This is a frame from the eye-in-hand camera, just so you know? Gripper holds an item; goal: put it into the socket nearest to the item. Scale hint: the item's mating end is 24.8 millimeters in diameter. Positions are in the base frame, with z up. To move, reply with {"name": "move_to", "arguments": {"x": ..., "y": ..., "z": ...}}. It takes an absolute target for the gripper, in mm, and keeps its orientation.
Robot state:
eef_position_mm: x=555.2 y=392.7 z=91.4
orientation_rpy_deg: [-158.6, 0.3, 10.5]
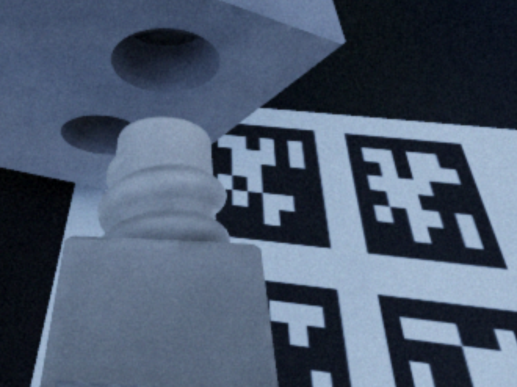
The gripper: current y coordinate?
392.7 mm
